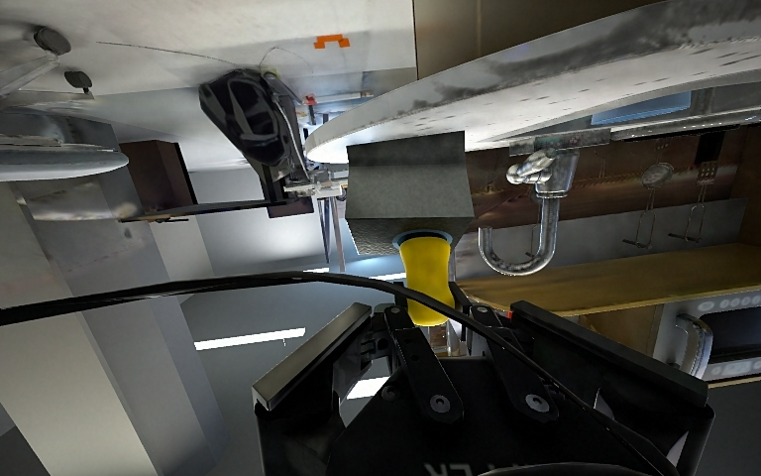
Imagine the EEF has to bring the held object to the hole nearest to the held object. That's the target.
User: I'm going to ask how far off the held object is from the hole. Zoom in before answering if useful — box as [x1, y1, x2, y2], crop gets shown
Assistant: [340, 200, 480, 340]
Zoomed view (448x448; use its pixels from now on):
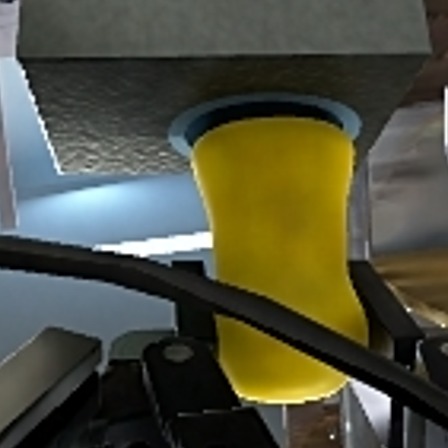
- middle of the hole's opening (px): [261, 134]
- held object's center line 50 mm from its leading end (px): [287, 391]
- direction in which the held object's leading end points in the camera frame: [0.00, -0.94, 0.35]
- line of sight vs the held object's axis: 72°
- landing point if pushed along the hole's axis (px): [268, 127]
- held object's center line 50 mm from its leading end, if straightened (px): [286, 390]
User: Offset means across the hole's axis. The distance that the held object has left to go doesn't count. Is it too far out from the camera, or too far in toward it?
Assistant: Too far in toward the camera, 3.7 mm.
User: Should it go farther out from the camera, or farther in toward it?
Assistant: Farther out from the camera, 3.7 mm.
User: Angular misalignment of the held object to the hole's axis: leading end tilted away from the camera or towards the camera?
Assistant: towards
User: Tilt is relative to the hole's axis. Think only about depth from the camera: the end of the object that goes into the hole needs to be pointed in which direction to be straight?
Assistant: Away from the camera
